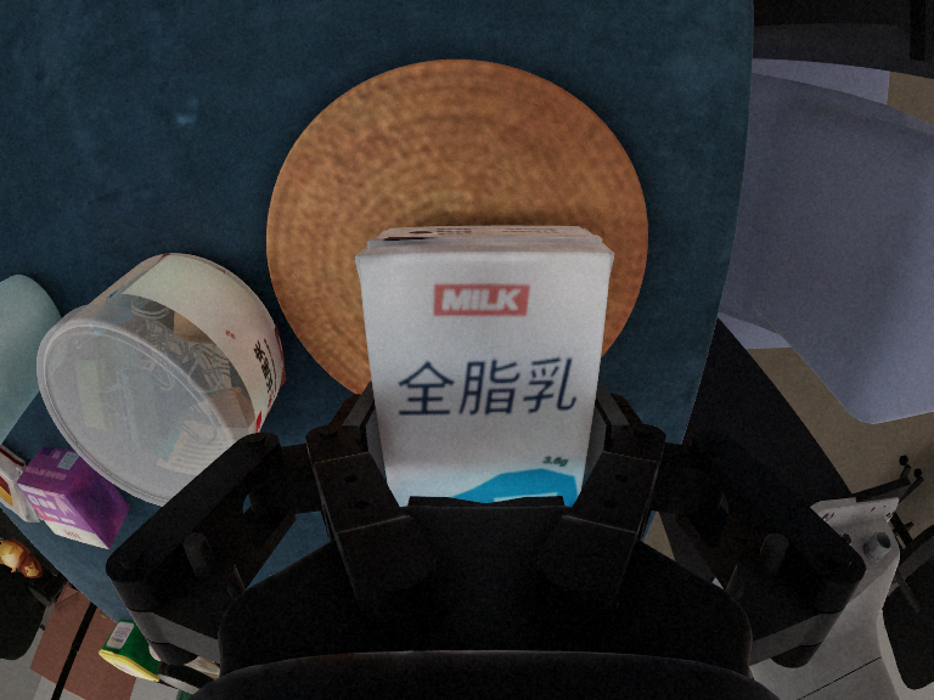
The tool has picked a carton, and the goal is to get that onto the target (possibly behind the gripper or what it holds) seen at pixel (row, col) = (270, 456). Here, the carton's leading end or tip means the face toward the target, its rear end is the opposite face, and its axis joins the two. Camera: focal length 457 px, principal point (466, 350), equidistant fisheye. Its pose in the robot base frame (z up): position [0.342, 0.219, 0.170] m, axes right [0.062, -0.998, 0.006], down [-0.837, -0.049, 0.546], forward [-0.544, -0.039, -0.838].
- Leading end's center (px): (484, 370)
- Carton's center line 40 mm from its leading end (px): (485, 435)
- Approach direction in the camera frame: [-0.01, -0.55, 0.84]
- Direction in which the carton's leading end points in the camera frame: [0.03, -0.44, 0.90]
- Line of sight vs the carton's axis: 28 degrees
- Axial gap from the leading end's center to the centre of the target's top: 25.1 mm
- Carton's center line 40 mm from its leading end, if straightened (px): (489, 448)
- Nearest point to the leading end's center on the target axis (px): (455, 299)
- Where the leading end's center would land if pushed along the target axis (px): (482, 335)
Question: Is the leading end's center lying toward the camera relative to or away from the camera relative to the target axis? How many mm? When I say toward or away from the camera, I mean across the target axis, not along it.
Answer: Away, 29.2 mm
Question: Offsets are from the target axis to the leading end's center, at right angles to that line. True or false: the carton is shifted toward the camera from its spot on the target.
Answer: False
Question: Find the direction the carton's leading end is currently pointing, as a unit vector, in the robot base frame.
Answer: [-0.12, -0.04, -0.99]
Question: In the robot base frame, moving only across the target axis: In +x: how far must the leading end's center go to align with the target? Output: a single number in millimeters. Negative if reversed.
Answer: 28.3
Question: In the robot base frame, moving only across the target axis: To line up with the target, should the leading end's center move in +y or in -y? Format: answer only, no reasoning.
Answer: +y
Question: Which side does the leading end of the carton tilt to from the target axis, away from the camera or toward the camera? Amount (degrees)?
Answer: Away, 7 degrees
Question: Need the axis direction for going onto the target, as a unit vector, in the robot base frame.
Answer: [0.00, 0.00, -1.00]
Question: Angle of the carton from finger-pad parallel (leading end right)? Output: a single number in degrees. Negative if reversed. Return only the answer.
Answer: 0
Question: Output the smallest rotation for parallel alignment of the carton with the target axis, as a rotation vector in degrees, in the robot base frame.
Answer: [3, -7, 0]
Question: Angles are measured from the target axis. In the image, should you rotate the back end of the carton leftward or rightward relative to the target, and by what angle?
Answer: Rightward, 2°
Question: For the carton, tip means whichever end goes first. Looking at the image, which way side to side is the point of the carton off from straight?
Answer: Right
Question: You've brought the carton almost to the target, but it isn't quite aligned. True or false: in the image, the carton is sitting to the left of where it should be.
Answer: False
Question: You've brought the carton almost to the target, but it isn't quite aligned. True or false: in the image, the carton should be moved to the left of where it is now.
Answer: True
